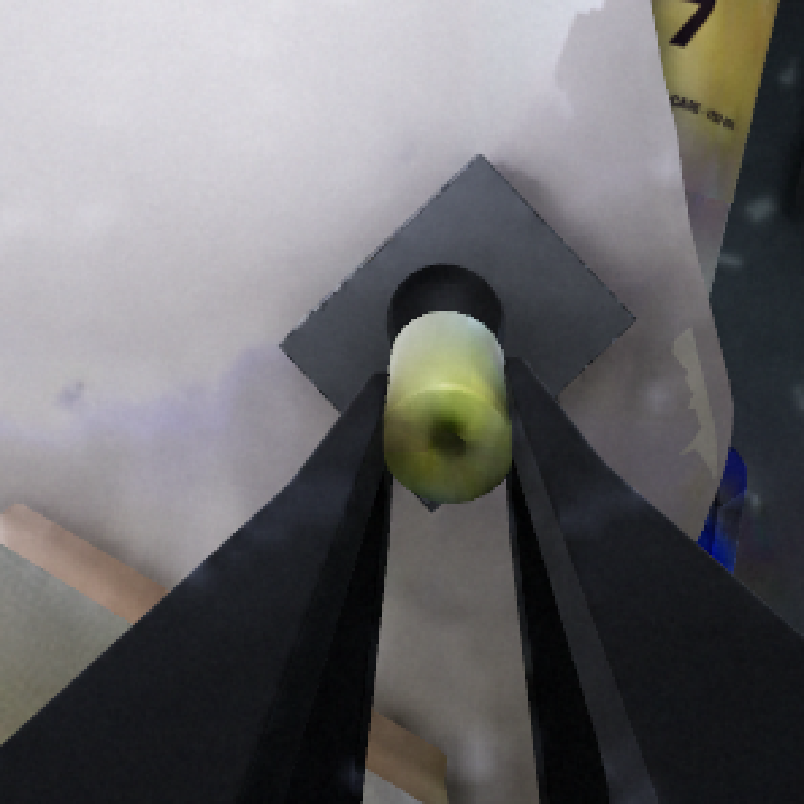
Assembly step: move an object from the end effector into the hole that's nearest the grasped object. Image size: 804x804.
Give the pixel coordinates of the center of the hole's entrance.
x=446, y=325
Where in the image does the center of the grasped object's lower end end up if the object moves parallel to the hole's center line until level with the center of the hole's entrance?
x=447, y=324
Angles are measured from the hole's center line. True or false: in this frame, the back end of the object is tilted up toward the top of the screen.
False
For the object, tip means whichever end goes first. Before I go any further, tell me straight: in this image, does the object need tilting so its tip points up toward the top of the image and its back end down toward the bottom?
No
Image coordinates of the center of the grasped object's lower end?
x=447, y=363
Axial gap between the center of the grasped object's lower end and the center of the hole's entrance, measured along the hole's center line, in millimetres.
Unclear from nearly end-on: roughly 15 to 31 mm. A side view would help.
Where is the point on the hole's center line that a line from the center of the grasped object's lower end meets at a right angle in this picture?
x=445, y=364
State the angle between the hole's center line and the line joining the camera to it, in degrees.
15 degrees
